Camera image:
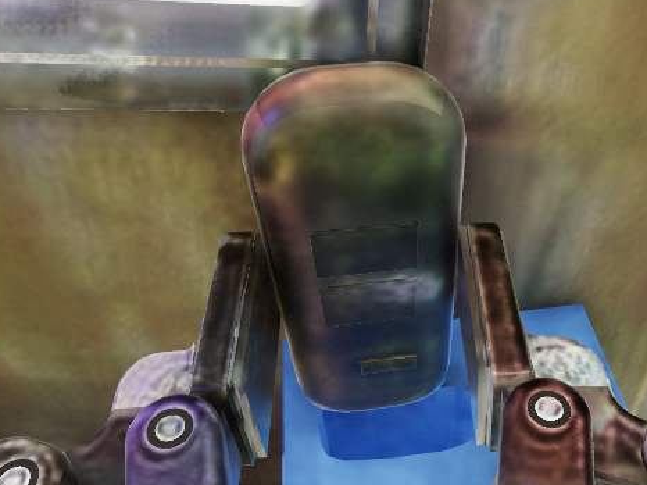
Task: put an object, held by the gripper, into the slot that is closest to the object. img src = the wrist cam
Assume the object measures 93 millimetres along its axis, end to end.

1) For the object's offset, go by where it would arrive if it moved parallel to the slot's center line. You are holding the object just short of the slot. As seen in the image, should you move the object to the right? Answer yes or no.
Yes

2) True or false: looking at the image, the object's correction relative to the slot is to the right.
True

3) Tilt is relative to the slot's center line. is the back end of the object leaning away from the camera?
no

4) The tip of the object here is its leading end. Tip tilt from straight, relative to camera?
6° away from the camera.

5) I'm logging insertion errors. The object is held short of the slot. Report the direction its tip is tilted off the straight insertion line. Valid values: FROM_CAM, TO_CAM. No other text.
FROM_CAM

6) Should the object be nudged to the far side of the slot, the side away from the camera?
No

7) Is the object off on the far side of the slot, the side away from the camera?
Yes
